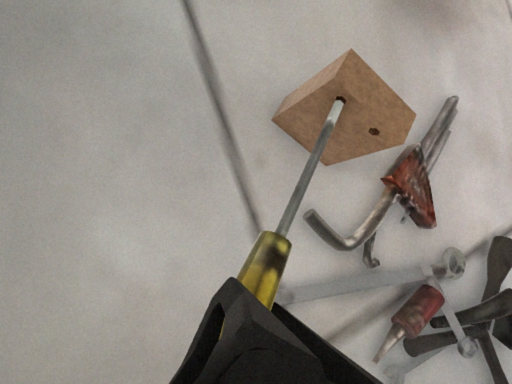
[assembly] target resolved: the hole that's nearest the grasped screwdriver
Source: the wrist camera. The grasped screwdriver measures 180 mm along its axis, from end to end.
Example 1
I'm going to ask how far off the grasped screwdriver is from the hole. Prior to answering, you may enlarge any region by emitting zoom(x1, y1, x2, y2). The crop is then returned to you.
zoom(290, 60, 390, 160)
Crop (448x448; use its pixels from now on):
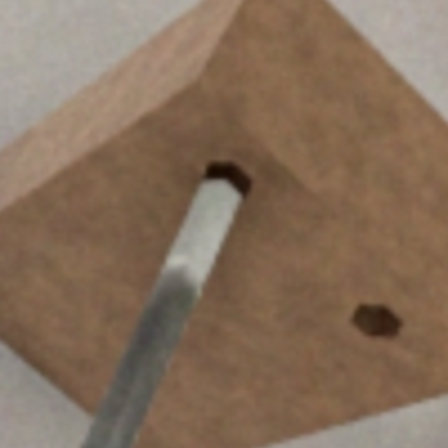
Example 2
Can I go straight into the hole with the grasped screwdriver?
Not yet. Swing the grasped screwdriver's tail end 4.0° to the left and 9.3° further from the camera, pivoting on its leading end. Then slide it straight in.
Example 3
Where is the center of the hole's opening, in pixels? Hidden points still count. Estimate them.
(226, 180)
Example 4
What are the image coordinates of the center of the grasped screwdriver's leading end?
(219, 196)
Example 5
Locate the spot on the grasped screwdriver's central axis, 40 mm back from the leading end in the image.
(128, 406)
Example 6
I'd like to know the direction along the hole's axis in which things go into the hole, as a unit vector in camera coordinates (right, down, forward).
[0.48, -0.81, 0.32]
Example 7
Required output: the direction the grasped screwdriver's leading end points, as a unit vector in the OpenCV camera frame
[0.40, -0.78, 0.47]
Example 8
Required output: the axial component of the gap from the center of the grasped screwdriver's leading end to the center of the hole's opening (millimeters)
3 mm
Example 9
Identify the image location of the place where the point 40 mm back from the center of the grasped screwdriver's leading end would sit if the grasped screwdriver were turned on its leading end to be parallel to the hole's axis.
(93, 422)
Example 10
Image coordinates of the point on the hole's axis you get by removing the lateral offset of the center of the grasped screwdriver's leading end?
(217, 196)
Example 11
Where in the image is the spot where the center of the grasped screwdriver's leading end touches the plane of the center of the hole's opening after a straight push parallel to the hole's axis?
(227, 180)
